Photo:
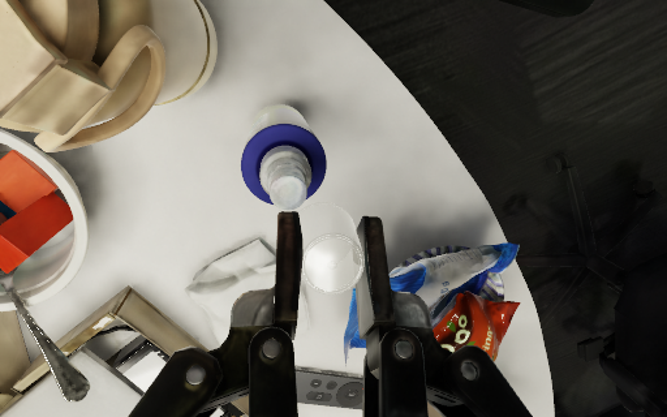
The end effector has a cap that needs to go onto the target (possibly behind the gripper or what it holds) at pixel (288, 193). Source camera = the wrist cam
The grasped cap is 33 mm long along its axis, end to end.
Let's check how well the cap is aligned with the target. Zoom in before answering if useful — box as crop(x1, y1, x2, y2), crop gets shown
crop(240, 100, 440, 300)
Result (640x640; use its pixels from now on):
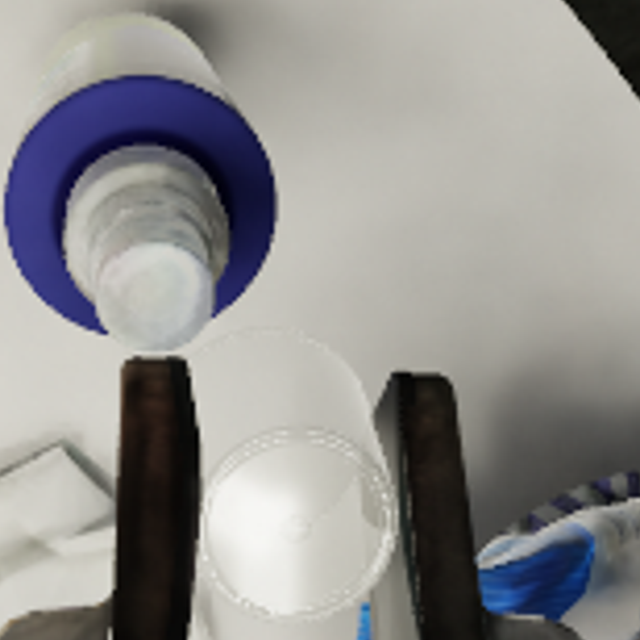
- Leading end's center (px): (263, 434)
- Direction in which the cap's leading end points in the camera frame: [-0.13, -0.21, 0.97]
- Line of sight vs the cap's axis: 17°
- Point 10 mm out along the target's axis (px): (160, 321)
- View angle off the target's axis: 18°
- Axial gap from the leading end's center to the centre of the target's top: 33 mm
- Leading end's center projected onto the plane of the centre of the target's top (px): (234, 344)

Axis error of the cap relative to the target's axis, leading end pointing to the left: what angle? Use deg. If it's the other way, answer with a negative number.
0

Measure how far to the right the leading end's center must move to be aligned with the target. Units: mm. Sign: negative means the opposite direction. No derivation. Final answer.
-10

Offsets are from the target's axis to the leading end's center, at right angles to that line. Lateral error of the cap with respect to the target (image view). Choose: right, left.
Right

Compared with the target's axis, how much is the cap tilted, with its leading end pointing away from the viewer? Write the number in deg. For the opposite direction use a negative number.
+8

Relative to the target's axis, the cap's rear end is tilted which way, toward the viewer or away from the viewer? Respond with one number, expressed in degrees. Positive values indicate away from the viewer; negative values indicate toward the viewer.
-8

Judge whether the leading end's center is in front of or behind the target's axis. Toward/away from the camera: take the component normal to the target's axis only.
Behind
